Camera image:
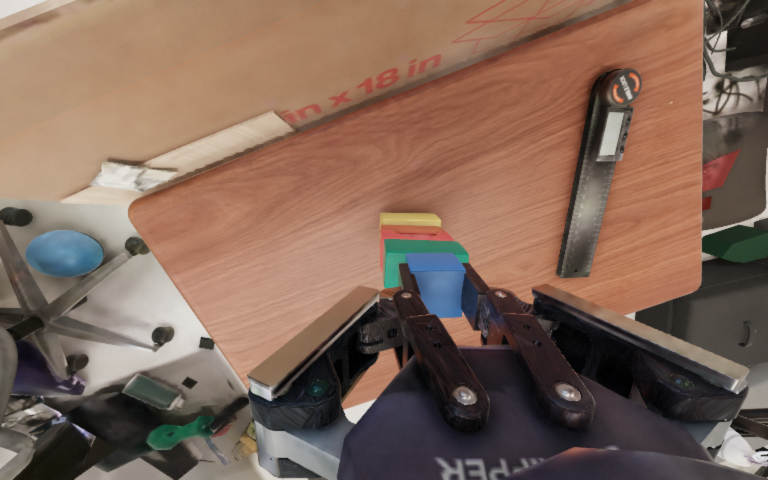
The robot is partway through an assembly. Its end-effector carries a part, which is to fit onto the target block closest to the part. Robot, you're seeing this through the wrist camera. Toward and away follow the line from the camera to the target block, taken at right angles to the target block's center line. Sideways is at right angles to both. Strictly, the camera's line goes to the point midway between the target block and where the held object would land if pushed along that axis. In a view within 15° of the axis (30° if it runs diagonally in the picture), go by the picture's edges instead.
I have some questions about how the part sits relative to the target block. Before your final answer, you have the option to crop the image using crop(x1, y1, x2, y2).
crop(330, 210, 490, 370)
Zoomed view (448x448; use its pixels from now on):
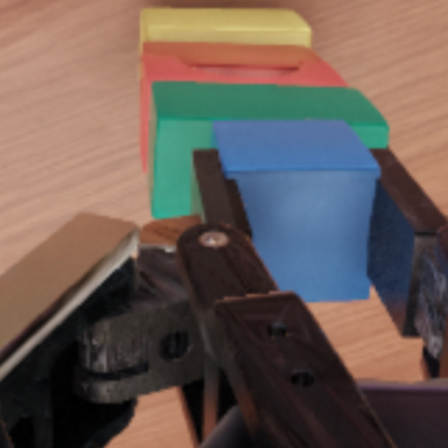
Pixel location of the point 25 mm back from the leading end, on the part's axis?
(297, 229)
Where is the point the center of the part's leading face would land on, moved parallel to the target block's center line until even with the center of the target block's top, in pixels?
(259, 146)
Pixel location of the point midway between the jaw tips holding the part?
(285, 190)
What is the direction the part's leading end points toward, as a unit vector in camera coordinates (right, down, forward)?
[-0.03, -0.29, 0.96]
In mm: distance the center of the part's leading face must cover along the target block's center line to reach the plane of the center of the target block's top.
19.0 mm
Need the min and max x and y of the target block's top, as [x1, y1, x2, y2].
[150, 116, 392, 225]
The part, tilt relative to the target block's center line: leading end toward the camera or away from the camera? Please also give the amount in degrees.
Away, 2°
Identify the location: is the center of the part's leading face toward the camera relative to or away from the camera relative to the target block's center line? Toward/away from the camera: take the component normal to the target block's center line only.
Toward
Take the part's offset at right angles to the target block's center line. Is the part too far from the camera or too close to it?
Too close to the camera, by 8.0 mm.
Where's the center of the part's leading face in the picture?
(275, 178)
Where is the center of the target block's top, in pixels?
(270, 172)
